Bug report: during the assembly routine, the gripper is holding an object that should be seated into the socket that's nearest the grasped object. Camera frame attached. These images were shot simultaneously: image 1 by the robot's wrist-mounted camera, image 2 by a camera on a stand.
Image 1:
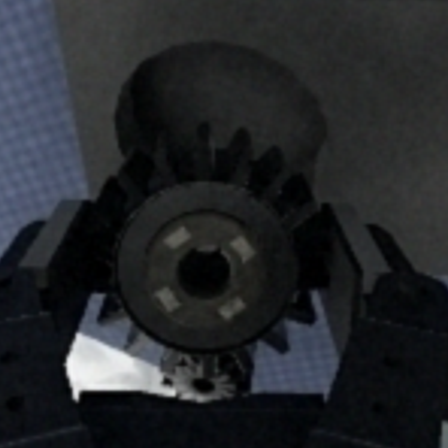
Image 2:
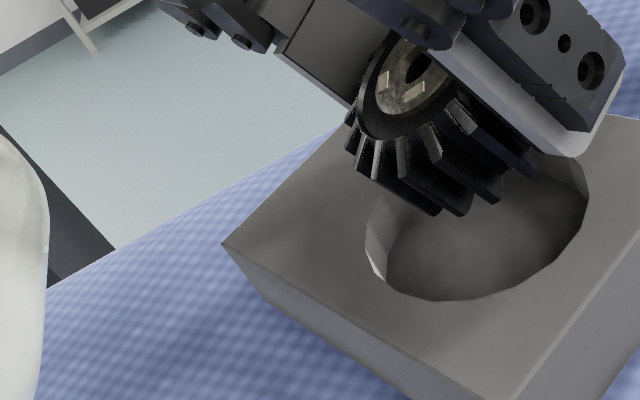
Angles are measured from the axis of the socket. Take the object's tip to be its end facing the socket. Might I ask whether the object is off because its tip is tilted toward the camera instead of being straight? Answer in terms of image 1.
No
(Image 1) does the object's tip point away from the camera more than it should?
yes
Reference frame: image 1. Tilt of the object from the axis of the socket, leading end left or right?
left
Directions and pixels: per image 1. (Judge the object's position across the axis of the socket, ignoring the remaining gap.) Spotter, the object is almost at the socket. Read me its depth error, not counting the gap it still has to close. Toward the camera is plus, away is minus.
-13.3 mm
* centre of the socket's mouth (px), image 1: (218, 139)
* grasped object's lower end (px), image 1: (206, 230)
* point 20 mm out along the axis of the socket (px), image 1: (201, 190)
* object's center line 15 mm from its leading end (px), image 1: (205, 257)
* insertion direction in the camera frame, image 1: [0.19, -0.53, 0.83]
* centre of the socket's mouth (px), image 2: (469, 209)
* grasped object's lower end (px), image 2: (483, 114)
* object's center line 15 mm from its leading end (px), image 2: (439, 79)
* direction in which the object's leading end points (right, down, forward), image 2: [0.75, 0.44, 0.50]
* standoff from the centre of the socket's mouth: 0.0177 m
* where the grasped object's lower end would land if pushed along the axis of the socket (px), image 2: (504, 170)
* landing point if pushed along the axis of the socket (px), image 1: (220, 183)
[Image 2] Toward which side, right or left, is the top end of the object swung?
left
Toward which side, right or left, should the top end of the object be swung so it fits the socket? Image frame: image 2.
right
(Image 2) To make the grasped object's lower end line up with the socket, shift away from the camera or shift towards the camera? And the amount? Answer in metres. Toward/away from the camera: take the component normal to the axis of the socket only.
0.0084 m towards
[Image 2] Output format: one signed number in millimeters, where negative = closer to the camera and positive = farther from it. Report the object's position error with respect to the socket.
8.4
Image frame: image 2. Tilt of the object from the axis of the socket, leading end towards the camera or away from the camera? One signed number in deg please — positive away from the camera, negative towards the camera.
4
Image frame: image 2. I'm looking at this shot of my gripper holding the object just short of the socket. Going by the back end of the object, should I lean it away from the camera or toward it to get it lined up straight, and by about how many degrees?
Away from the camera, 4°
